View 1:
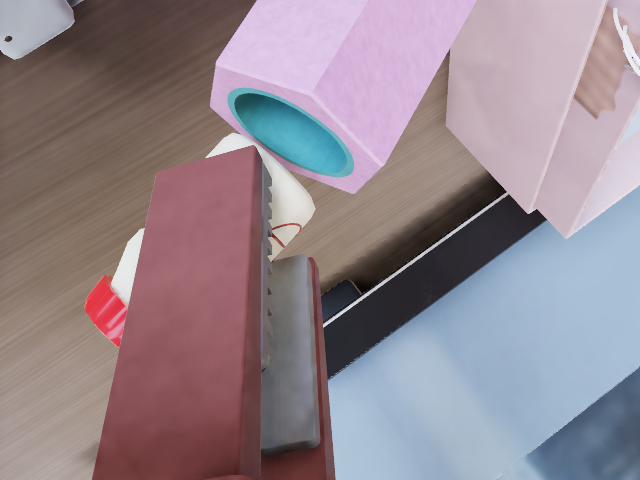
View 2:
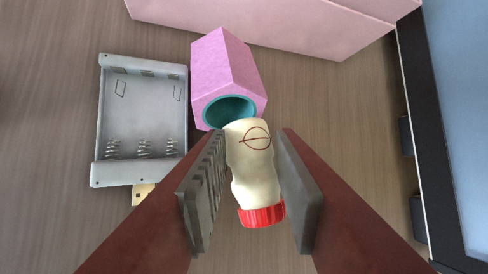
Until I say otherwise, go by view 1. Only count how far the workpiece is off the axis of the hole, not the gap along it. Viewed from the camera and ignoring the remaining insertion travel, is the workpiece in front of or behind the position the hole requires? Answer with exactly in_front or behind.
behind

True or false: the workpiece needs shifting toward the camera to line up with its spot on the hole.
True

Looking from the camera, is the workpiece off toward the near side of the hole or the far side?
Far side

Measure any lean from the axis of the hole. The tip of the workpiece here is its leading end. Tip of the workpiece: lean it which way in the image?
Left

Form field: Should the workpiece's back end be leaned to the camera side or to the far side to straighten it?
The back end should be leaned 12.3° to the camera side.
